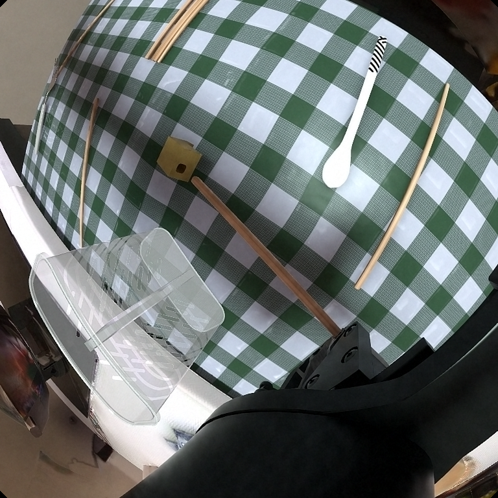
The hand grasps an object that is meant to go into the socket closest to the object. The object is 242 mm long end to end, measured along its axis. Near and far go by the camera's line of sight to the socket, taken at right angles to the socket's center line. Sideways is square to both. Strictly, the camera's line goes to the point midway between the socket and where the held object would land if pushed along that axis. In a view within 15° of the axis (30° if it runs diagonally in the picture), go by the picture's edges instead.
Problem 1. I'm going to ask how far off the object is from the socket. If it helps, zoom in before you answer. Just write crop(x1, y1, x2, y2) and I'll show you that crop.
crop(130, 150, 230, 250)
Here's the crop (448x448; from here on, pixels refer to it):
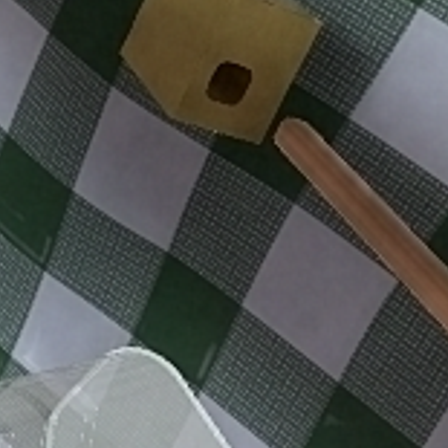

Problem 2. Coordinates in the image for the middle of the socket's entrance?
(229, 83)

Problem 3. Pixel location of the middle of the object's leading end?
(287, 129)

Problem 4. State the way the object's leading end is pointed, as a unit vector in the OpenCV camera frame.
[-0.63, -0.69, 0.36]

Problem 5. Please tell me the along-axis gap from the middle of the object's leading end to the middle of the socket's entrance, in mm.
20.8 mm

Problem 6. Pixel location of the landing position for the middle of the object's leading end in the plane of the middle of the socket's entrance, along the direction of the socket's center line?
(247, 88)

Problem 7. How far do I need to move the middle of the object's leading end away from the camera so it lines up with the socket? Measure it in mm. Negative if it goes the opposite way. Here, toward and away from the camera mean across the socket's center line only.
-3.8

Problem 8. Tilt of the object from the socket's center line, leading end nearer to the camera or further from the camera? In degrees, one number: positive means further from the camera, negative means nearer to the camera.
-12

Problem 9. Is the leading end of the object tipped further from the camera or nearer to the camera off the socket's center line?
Nearer
